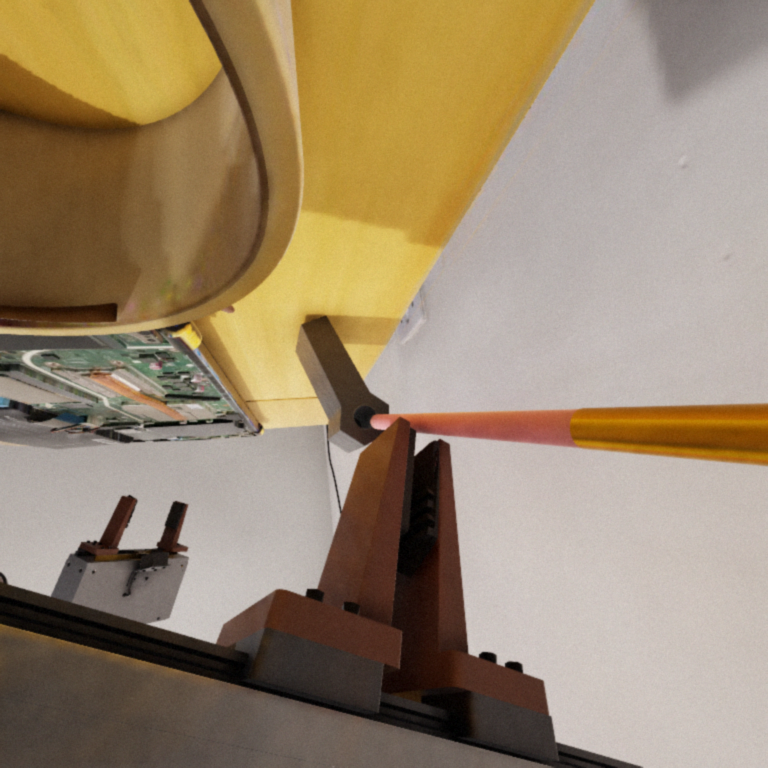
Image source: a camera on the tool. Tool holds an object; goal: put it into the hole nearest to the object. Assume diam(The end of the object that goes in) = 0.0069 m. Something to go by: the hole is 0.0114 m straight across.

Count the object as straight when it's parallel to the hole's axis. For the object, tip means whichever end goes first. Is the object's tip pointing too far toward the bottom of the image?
No

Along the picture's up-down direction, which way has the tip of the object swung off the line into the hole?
Upward

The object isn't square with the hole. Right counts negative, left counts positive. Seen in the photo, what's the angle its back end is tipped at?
-4.3°

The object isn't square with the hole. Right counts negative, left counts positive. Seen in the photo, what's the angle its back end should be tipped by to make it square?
4.3°

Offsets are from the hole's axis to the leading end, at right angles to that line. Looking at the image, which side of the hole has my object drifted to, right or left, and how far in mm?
Right, 3.4 mm

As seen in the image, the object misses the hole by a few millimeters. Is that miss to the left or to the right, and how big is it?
To the right, 3.4 mm

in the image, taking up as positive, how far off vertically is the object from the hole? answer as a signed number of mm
-3.1 mm

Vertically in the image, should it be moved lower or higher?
Higher

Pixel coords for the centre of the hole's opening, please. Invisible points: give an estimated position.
(365, 416)

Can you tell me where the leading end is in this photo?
(375, 421)

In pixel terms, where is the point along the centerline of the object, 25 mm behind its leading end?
(396, 422)

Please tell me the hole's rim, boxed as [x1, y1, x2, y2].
[354, 405, 376, 428]

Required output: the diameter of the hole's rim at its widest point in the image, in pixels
24 px

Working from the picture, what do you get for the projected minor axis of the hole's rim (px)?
22 px

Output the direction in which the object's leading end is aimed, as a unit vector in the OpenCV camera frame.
[-0.36, 0.08, 0.93]

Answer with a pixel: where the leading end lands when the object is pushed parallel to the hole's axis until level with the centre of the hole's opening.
(372, 423)
